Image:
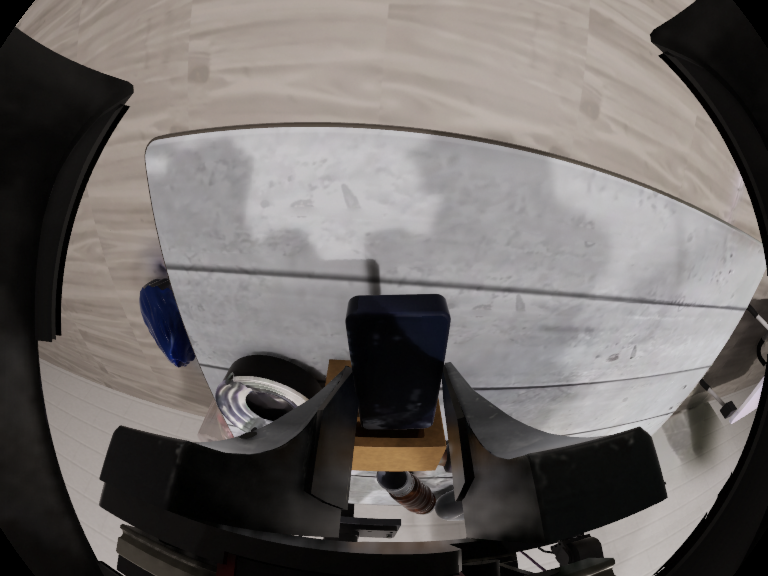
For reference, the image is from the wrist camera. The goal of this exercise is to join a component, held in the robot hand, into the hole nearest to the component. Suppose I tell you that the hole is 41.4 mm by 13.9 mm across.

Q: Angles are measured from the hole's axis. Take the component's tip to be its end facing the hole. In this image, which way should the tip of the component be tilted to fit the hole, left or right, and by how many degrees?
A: Left, 4.9 degrees
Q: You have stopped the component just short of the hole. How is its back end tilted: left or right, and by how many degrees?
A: Left, 4.9°
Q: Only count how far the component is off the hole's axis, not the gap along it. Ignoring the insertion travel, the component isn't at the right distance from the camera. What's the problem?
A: It's too far from the camera.
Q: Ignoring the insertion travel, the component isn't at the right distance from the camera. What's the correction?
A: Bring it closer to the camera.
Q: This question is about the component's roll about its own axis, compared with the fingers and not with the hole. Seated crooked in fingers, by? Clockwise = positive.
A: -2.1°
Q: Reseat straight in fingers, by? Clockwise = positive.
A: +2.1°
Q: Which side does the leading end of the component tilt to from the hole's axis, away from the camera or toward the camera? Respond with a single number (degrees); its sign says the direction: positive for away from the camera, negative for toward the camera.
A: 3.6
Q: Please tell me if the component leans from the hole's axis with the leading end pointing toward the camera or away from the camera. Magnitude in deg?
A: Away, 3.6°
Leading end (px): (396, 420)
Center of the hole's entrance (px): (388, 427)
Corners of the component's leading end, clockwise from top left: (364, 411), (428, 410), (430, 429), (363, 430)
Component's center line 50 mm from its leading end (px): (397, 365)
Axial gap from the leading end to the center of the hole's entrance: 4.6 mm
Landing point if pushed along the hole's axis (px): (396, 424)
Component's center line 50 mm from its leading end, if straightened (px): (407, 362)
